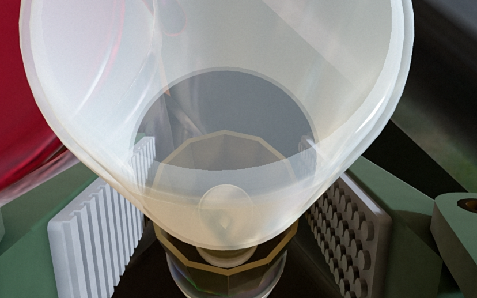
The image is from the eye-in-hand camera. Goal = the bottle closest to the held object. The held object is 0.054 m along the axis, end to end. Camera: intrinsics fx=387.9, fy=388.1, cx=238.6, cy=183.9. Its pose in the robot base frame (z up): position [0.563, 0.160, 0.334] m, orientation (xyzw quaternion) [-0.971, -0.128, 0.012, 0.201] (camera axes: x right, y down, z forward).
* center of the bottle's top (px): (225, 197)
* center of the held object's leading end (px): (225, 153)
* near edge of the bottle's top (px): (226, 275)
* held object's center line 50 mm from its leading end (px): (219, 23)
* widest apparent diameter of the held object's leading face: 192 px
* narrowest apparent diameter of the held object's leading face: 182 px
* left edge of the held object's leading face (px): (128, 154)
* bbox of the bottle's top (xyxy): [149, 131, 301, 273]
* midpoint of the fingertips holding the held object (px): (227, 169)
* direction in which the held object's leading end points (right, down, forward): [-0.02, 0.24, 0.97]
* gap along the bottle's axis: 11 mm
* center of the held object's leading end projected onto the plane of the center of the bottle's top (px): (225, 172)

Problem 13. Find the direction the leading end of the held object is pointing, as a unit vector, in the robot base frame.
[-0.04, 0.16, -0.99]

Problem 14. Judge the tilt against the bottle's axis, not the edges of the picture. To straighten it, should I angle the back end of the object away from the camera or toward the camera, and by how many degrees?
Away from the camera, 10 degrees

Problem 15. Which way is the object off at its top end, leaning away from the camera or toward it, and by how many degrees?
Toward the camera, 10°

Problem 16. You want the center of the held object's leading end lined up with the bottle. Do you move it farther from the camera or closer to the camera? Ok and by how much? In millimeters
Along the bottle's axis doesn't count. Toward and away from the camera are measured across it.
closer, 7 mm

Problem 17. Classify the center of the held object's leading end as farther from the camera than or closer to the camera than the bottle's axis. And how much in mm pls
farther, 7 mm

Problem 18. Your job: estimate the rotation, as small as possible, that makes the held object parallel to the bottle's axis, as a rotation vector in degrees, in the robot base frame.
[-9, -2, 0]

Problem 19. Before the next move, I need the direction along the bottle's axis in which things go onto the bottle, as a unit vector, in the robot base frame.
[0.00, 0.00, -1.00]

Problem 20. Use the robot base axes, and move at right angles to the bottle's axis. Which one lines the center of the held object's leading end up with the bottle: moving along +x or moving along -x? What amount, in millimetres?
+x, 2 mm
